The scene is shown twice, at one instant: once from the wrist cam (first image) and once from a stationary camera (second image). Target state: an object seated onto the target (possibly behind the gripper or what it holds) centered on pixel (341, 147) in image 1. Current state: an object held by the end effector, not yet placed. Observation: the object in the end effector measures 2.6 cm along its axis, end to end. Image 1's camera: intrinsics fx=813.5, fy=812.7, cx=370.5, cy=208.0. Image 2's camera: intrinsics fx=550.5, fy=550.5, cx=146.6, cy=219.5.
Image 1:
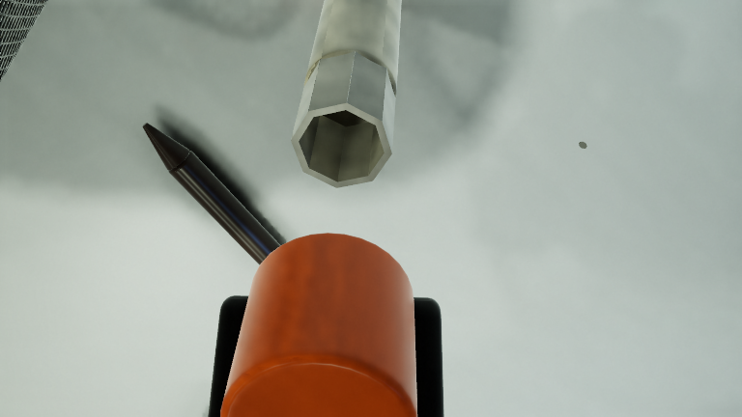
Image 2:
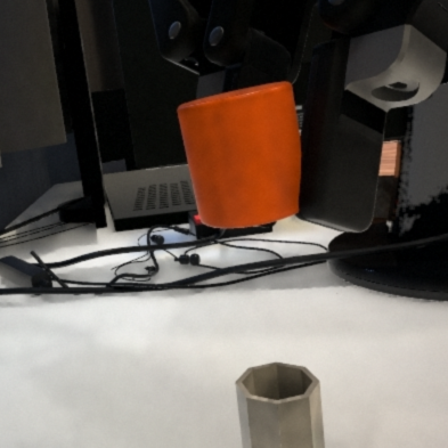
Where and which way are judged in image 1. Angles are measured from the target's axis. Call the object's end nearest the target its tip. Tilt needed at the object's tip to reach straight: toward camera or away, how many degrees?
Toward, 5°
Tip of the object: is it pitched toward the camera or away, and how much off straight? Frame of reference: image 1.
Away, 5°
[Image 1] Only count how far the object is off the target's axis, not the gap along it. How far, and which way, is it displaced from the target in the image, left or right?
2.3 mm right
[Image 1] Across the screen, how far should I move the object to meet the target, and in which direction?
2.3 mm to the left
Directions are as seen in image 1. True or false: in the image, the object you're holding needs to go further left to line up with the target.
True
